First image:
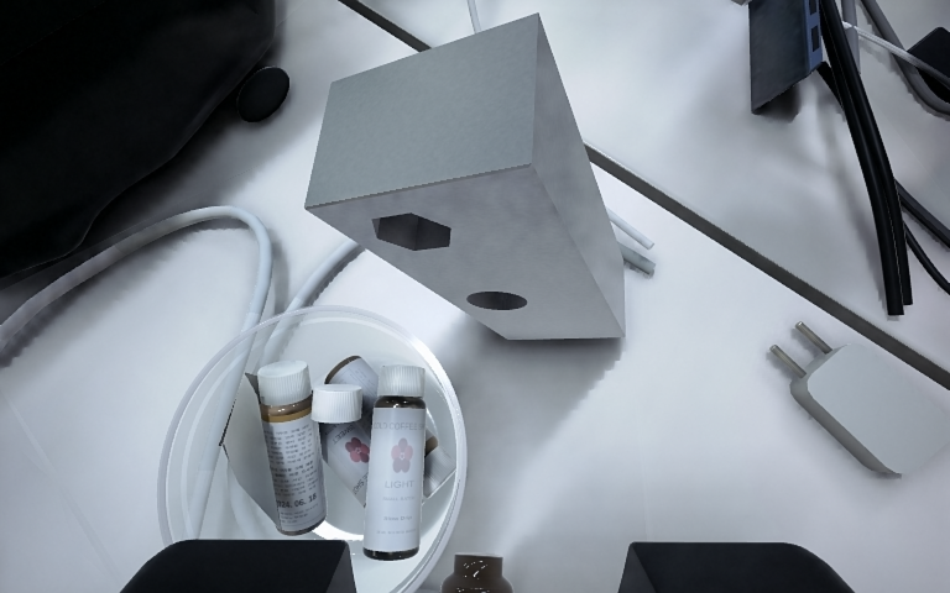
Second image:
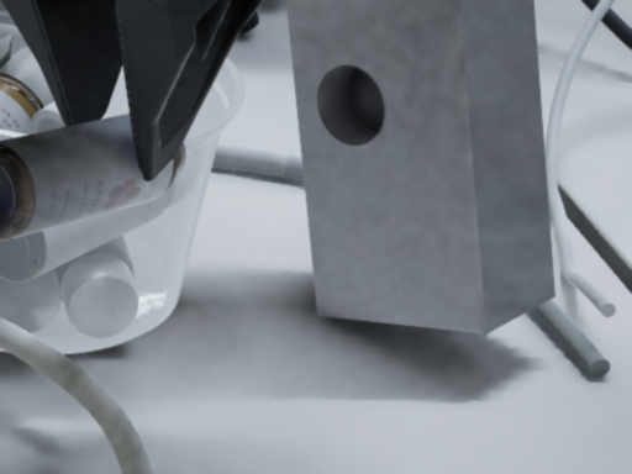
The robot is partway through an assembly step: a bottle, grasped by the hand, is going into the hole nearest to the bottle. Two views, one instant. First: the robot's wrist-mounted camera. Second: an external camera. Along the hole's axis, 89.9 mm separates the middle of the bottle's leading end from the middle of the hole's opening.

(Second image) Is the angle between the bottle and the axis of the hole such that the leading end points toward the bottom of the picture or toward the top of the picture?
Down

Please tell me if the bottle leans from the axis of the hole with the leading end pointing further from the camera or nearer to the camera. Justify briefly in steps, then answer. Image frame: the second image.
Leading end at [161, 152]
50 mm back along its center line: [40, 181]
If it were straight, that would be at [33, 196]
The difference has a component of 10.9 px nearer to the camera
At about 2.81 px/mm, that's 10.9 / 2.81 = 3.9 mm
Its back end leans asin(3.9 / 50) = 4° that way, so its leading end points further from the camera
Final answer: Further
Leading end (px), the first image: [478, 555]
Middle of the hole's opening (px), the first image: [496, 301]
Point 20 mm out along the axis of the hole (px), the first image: [493, 350]
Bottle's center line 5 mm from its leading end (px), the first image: [477, 572]
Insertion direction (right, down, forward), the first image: [0.08, -0.95, 0.31]
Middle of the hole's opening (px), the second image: [350, 105]
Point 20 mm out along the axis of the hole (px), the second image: [311, 119]
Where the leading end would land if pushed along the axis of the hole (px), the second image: [353, 86]
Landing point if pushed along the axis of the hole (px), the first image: [495, 296]

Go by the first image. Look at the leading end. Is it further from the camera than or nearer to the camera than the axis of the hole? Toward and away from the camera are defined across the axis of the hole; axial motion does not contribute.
Nearer

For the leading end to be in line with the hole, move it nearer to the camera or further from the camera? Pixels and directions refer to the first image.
Further
